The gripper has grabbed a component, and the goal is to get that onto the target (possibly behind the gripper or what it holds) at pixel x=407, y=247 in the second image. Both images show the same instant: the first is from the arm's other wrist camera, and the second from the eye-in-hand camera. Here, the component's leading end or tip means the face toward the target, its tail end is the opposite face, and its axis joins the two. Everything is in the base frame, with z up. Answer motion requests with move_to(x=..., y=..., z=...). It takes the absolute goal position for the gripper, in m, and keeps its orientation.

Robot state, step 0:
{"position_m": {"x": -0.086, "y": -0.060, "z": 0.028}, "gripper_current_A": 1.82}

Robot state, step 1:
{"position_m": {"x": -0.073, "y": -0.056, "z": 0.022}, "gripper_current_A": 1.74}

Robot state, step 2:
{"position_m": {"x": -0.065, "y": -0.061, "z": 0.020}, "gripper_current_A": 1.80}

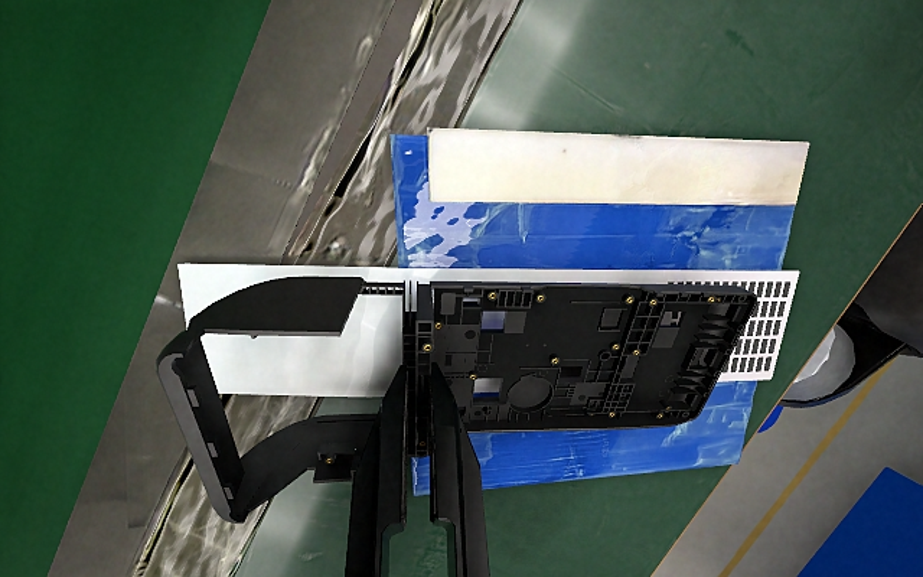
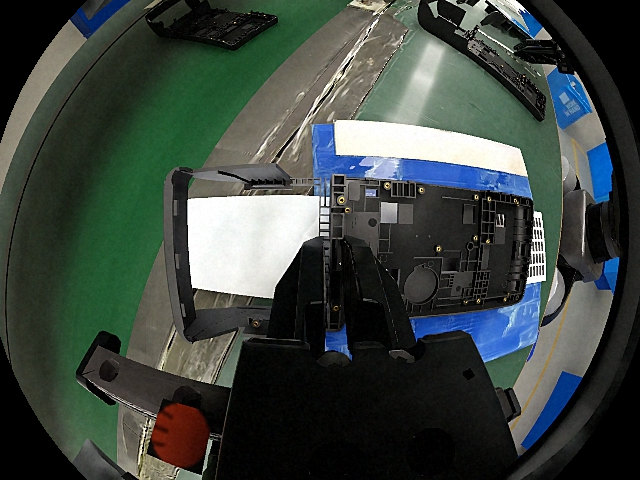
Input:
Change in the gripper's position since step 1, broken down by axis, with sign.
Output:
{"x": 0.008, "y": -0.005, "z": -0.002}
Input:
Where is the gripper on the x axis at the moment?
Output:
-0.065 m
